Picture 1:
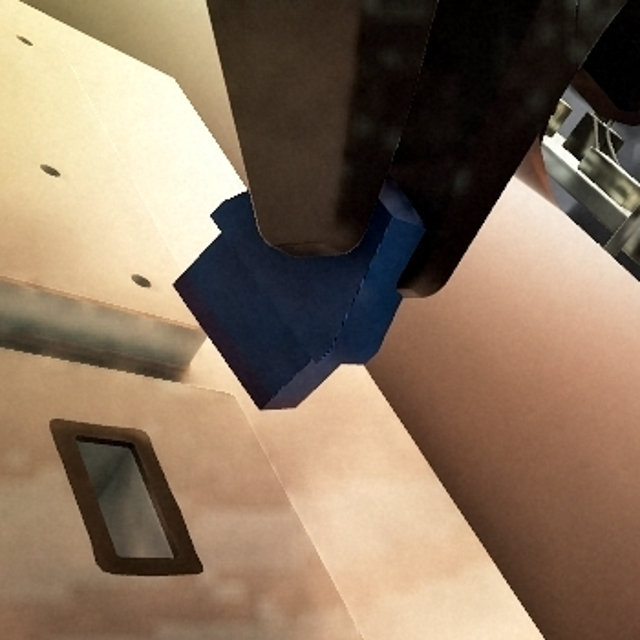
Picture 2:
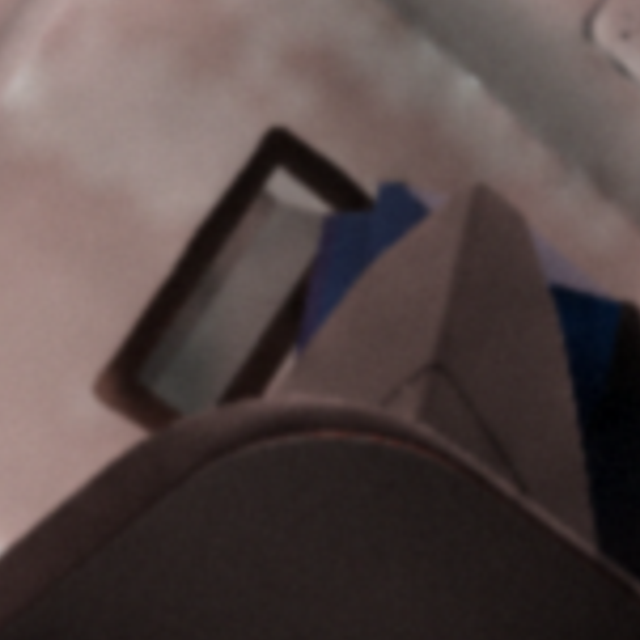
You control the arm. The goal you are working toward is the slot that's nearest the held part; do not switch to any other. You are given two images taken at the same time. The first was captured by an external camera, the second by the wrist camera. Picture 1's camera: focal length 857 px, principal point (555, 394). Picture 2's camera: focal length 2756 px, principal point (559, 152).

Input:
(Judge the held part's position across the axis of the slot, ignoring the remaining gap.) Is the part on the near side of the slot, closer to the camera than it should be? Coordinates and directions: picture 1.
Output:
No
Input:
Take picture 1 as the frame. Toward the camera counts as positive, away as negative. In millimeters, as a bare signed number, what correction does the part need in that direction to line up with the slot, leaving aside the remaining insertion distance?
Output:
3.8
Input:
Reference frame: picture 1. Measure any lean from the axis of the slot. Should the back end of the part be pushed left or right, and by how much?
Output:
Left, 9°
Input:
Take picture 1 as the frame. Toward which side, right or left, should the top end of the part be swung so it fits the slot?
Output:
left
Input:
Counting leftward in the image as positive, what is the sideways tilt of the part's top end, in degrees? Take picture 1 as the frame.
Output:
-9°
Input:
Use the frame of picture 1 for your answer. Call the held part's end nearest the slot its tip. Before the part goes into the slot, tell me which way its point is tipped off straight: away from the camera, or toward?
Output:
Away
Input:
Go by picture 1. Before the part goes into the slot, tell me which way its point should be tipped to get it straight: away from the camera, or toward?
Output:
Toward
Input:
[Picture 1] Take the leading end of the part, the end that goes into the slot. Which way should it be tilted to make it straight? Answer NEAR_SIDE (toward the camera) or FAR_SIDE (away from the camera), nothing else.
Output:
NEAR_SIDE
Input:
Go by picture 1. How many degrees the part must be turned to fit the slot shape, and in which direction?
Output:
20° clockwise
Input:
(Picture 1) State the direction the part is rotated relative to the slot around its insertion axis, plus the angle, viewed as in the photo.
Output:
counterclockwise, 20°
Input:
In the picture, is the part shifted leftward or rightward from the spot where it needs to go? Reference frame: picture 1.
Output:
It's shifted rightward.
